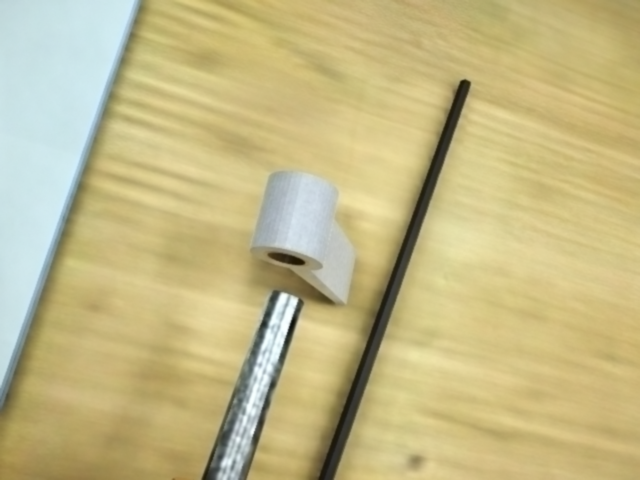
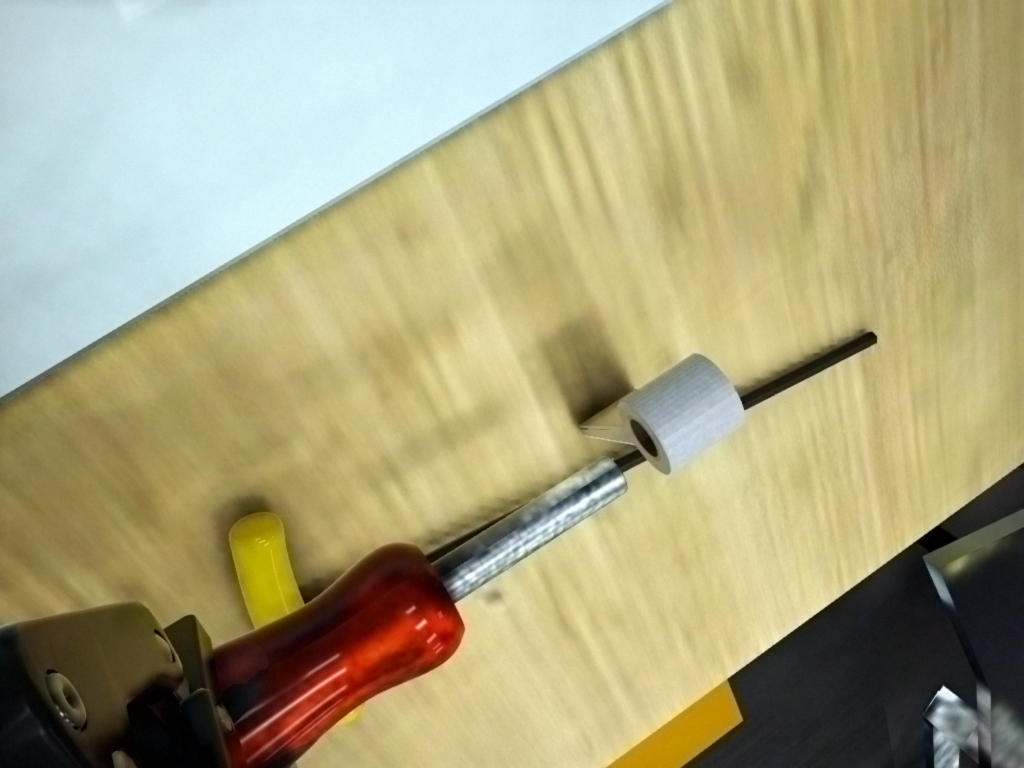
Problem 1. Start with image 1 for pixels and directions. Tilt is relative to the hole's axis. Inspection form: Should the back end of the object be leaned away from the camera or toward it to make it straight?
The back end should be leaned 6° away from the camera.
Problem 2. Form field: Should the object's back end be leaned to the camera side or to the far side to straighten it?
The back end should be leaned 6° to the far side.
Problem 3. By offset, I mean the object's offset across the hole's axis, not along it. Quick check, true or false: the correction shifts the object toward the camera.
False
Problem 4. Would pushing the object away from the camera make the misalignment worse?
No
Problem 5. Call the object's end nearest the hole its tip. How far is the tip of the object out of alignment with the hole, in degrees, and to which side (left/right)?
6 degrees, right
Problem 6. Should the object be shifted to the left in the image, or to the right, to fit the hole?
It should be shifted to the left.
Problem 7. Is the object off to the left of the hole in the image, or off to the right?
It's off to the right.
